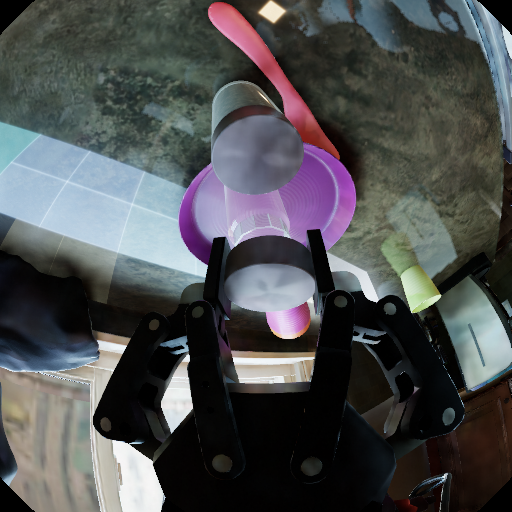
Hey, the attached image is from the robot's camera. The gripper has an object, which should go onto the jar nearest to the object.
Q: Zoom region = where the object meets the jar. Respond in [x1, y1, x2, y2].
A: [170, 130, 360, 320]
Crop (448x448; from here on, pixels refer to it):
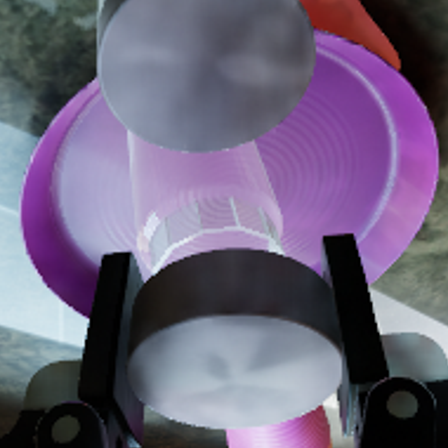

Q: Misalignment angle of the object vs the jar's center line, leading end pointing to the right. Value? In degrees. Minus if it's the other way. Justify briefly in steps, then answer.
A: Leading end at (234, 320)
10 mm back along its center line: (235, 359)
If it were straight, that would be at (243, 360)
The difference has a component of 7.4 px to the left
At about 5.04 px/mm, that's 7.4 / 5.04 = 1.5 mm
Its rear end leans asin(1.5 / 10) = 9° that way, so its leading end points to the right
=> 9

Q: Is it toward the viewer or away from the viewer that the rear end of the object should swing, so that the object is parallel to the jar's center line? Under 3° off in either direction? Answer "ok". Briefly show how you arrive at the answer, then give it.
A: Leading end at (234, 320)
10 mm back along its center line: (235, 359)
If it were straight, that would be at (243, 360)
The difference has a component of 1.8 px toward the viewer
At about 2.49 px/mm, that's 1.8 / 2.49 = 0.7 mm
Its rear end leans asin(0.7 / 10) = 4° that way, so its leading end points away from the viewer
=> away

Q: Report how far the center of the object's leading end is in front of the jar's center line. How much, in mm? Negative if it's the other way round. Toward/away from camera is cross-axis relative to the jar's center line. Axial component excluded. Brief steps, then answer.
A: Leading end at (234, 320), jar at (219, 274)
Gap along the axis ≈ 29.4 mm
Pushed straight on, it lands at (211, 221)
Its miss has a component of 53.1 px toward the viewer
Scale that way ≈ 2.58 px/mm
Offset = 53.1 / 2.58 = 20.6 mm
=> 20.6

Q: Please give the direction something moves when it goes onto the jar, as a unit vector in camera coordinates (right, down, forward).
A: [-0.15, -0.79, 0.60]

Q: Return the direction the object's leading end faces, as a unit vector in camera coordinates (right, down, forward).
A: [0.01, -0.76, 0.64]

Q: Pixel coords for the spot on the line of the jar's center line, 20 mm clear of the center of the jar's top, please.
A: (232, 335)
